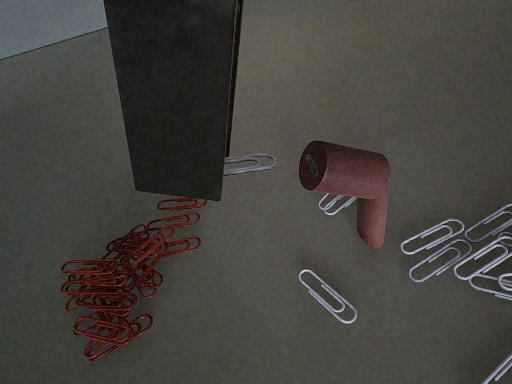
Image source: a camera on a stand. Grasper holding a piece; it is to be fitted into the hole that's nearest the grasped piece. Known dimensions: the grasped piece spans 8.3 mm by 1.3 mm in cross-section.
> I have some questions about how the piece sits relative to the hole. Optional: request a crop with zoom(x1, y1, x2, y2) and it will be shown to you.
zoom(200, 80, 340, 220)
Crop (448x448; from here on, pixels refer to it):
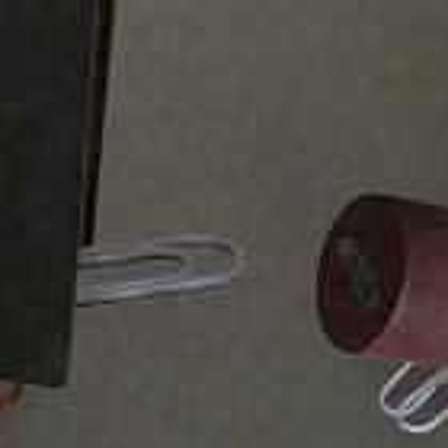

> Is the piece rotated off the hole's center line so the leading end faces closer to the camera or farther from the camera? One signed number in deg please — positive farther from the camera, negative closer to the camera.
-3

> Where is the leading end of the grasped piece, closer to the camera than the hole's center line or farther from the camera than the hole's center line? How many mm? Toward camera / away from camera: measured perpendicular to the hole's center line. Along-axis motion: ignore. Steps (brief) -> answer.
Leading end at [243, 253], hole at [358, 272]
Gap along the axis ≈ 14.3 mm
Pushed straight in, it lands at [359, 273]
Its miss has a component of 1.4 px closer to the camera
Scale that way ≈ 5.0 px/mm
Offset = 1.4 / 5.0 = 0.3 mm
So: closer, 0.3 mm

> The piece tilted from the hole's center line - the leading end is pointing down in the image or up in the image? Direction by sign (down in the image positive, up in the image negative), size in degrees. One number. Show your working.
Leading end at [243, 253]
10 mm back along its center line: [153, 267]
If it were straight, that would be at [155, 238]
The difference has a component of 28.9 px down in the image
At about 10.02 px/mm, that's 28.9 / 10.02 = 2.9 mm
Its back end leans asin(2.9 / 10) = 17° that way, so its leading end points up in the image
So: -17

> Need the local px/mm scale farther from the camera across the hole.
5.0

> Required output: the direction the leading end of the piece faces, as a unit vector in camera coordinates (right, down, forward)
[0.93, -0.17, 0.32]

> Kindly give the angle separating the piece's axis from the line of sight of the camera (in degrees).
67°

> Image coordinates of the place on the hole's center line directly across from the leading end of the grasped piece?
[242, 252]

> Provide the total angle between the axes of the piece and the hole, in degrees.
17°
